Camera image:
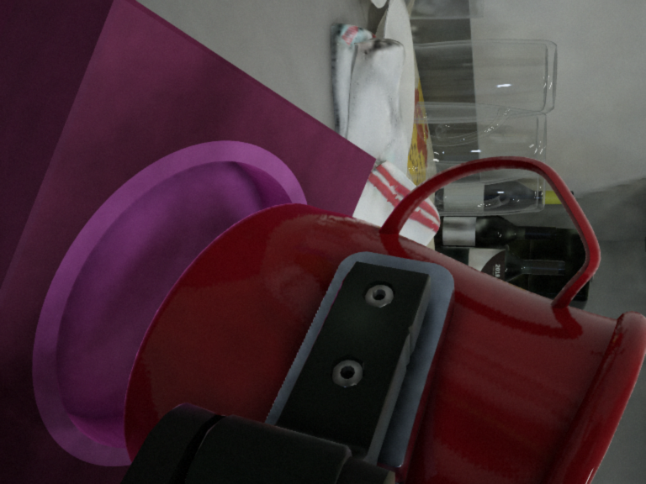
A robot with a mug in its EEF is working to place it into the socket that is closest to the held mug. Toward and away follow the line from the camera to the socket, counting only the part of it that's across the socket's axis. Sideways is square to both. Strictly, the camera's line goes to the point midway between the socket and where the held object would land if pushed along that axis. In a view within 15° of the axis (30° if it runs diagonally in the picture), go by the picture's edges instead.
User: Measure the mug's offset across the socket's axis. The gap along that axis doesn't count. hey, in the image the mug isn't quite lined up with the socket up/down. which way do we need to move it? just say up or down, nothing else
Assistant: up

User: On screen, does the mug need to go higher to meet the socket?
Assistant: Yes

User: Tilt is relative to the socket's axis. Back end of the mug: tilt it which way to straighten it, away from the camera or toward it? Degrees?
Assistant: Toward the camera, 3.4°

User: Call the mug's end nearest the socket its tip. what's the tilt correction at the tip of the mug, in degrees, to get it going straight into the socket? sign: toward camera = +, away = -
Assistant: -3.4°

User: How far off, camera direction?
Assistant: 1.8 mm too far from the camera.
